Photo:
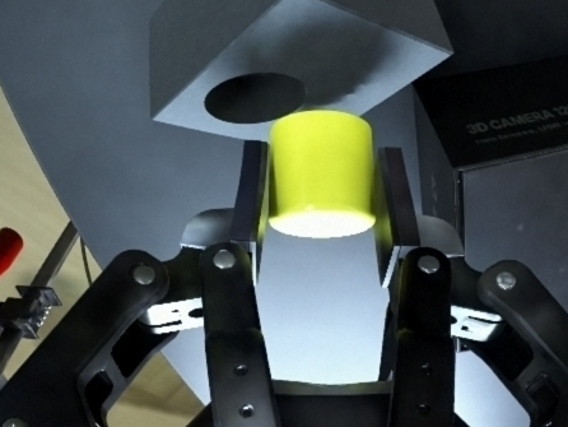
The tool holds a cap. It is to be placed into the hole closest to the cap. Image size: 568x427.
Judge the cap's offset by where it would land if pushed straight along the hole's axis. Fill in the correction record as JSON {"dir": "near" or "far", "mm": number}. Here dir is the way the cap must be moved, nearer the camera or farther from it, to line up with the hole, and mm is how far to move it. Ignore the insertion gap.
{"dir": "near", "mm": 5}
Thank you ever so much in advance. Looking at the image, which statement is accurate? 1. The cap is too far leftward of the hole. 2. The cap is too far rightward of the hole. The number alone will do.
2
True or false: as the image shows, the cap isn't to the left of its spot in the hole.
True
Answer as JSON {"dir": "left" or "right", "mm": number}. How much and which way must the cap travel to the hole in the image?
{"dir": "left", "mm": 18}
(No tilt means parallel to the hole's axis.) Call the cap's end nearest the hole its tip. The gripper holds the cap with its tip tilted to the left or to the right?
The tip is tilted to the right.
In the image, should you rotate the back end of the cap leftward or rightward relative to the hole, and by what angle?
Rightward, 10°
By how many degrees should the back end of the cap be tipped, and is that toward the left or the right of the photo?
10°, toward the right.
